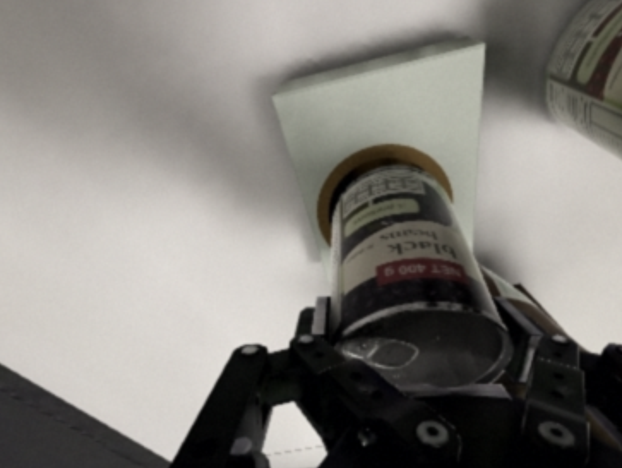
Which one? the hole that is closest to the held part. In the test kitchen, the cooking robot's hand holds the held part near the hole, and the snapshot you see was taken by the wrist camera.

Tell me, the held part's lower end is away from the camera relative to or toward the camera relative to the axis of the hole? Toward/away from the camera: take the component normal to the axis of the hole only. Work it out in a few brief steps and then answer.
Leading end at (390, 220), hole at (384, 214)
Gap along the axis ≈ 16.4 mm
Pushed straight in, it lands at (388, 208)
Its miss has a component of 5.3 px toward the camera
Scale that way ≈ 1.35 px/mm
Offset = 5.3 / 1.35 = 3.9 mm
=> Toward
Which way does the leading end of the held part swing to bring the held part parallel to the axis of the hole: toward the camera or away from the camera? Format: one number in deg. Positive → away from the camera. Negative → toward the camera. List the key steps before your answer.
If it were straight, the held part would be seen about 30° from end-on
It's seen about 35° from end-on
Its tail end leans 35 - 30 = 5° away from the camera, so its leading end points toward the camera
=> 5
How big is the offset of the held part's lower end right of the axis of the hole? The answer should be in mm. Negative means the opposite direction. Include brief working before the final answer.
Leading end at (390, 220), hole at (384, 214)
Gap along the axis ≈ 16.4 mm
Pushed straight in, it lands at (388, 208)
Its miss has a component of 5.1 px right
Scale that way ≈ 1.52 px/mm
Offset = 5.1 / 1.52 = 3.4 mm
=> 3.4
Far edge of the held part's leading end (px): (397, 262)
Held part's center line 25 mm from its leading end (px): (394, 245)
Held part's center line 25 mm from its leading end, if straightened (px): (394, 242)
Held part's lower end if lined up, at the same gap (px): (386, 227)
